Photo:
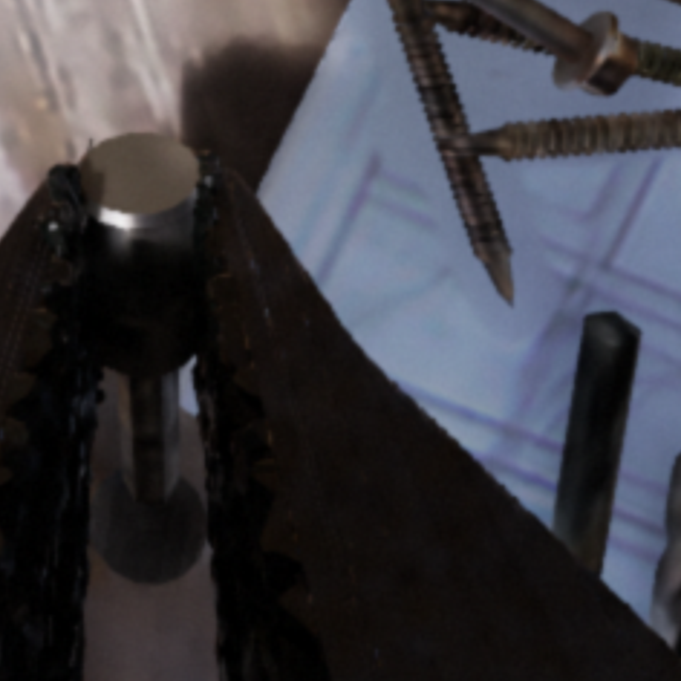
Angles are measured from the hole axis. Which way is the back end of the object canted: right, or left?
It's canted left.
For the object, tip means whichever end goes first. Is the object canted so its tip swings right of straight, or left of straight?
Right
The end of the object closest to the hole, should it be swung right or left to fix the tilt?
It should be swung left.
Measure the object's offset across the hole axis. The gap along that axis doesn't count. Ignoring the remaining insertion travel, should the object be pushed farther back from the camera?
No.
